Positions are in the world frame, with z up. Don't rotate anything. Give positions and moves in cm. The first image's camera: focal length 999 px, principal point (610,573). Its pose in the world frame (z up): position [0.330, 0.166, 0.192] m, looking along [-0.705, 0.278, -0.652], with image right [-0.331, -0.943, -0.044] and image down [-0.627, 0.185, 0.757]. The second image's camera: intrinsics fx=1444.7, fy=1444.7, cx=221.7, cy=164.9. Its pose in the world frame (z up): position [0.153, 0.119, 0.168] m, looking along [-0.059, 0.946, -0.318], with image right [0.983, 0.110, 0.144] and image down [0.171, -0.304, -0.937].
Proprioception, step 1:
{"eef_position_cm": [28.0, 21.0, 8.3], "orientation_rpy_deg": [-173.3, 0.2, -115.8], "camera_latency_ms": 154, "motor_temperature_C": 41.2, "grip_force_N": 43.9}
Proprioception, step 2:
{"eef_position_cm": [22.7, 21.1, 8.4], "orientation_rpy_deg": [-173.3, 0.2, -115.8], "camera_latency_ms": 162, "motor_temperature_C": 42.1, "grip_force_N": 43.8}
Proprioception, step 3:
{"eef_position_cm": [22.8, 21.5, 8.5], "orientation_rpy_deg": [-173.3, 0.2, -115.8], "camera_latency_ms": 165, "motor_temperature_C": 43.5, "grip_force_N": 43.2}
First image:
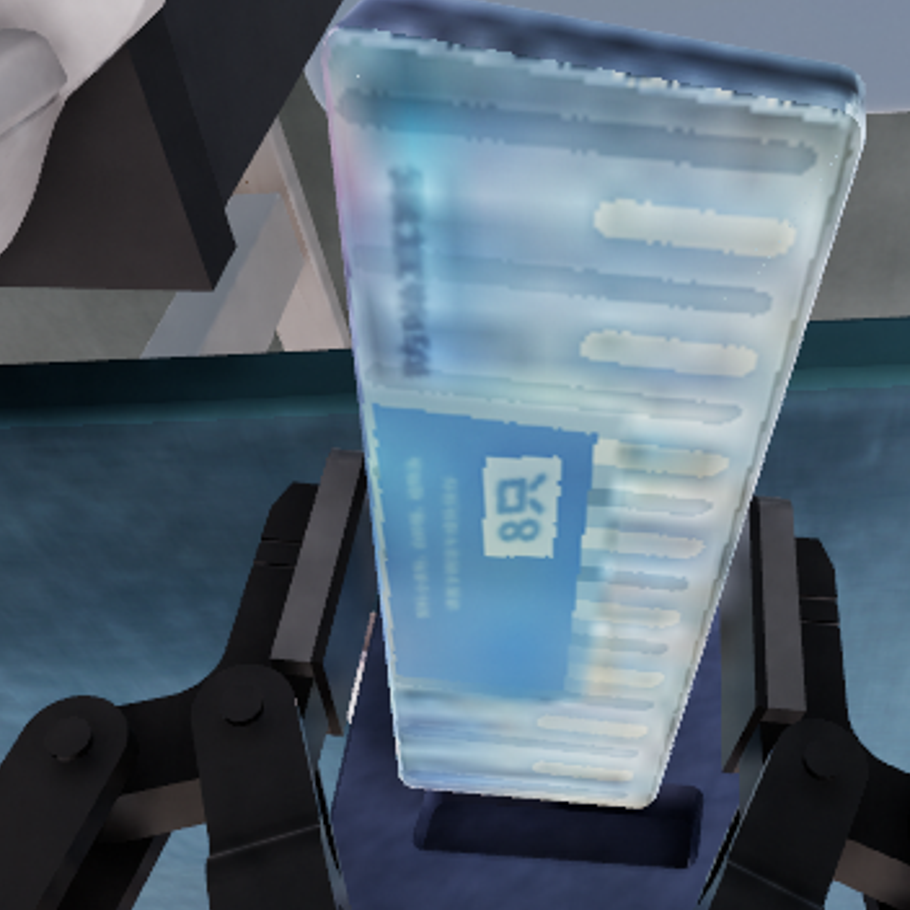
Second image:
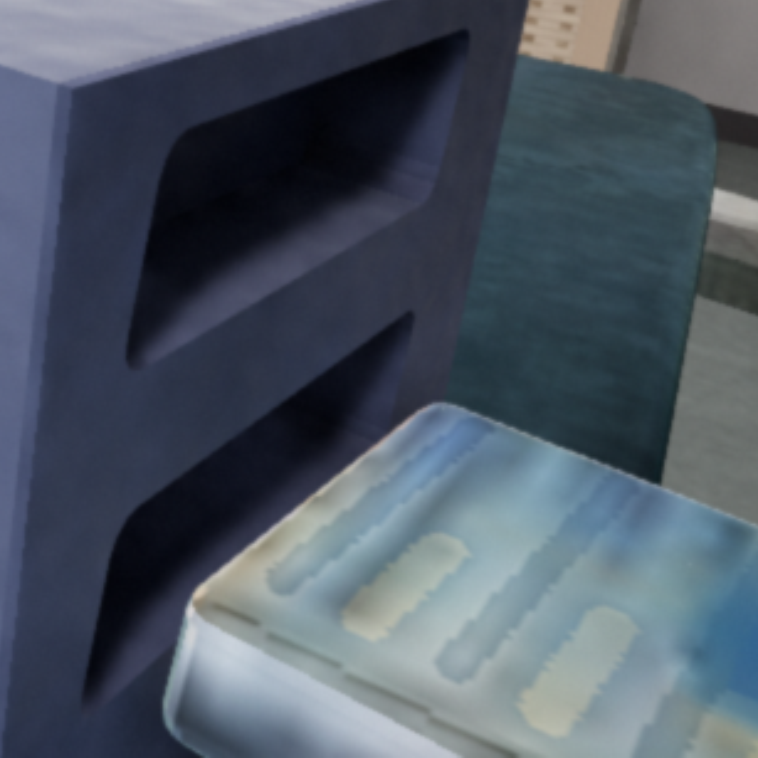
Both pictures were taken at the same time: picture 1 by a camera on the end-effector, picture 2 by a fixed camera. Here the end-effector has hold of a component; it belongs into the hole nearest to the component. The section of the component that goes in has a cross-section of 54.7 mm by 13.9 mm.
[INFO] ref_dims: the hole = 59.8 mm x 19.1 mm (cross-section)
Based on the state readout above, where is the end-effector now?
[22.8, 21.5, 8.5]
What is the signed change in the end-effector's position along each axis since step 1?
[-5.2, 0.5, 0.2]
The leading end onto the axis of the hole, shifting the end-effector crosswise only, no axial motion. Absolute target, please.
[22.5, 20.9, 9.4]
